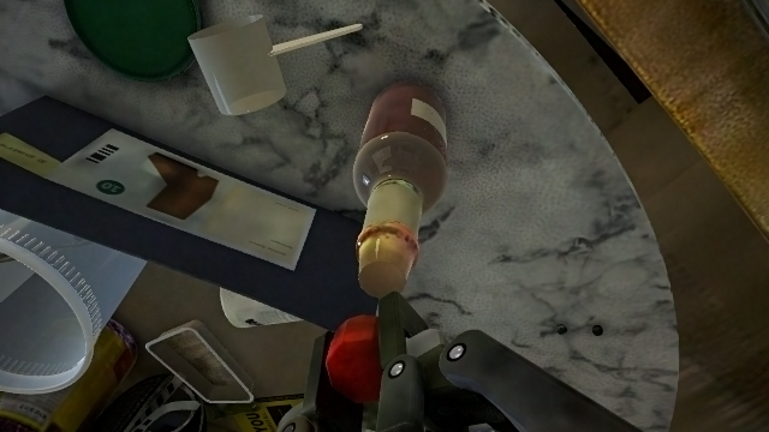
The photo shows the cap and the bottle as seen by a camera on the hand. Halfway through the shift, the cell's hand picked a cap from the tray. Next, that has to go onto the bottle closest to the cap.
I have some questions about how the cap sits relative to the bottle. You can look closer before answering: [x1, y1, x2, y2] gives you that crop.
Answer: [250, 210, 470, 430]
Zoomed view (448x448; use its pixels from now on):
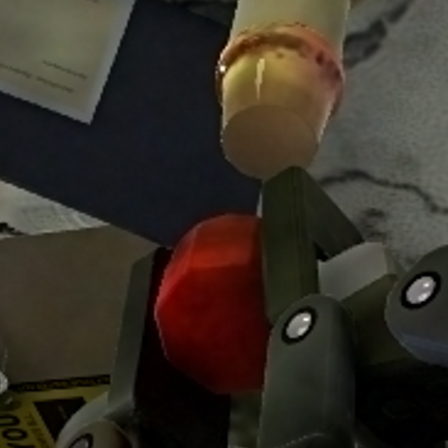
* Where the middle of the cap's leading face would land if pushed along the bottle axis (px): x=258, y=174
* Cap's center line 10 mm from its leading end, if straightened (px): x=233, y=323
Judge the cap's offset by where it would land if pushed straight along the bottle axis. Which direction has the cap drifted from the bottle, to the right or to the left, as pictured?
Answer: It has drifted to the left.
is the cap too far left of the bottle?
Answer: yes
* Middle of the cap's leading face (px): x=240, y=277
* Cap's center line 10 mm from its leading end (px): x=235, y=313
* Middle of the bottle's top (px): x=268, y=143
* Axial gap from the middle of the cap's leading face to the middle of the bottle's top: 26.8 mm
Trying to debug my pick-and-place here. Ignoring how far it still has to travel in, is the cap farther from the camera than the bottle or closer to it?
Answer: Farther
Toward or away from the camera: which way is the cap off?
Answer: Away from the camera
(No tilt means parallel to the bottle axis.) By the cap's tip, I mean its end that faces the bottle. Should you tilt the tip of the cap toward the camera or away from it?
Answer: toward
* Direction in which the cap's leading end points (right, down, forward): [0.06, -0.33, 0.94]
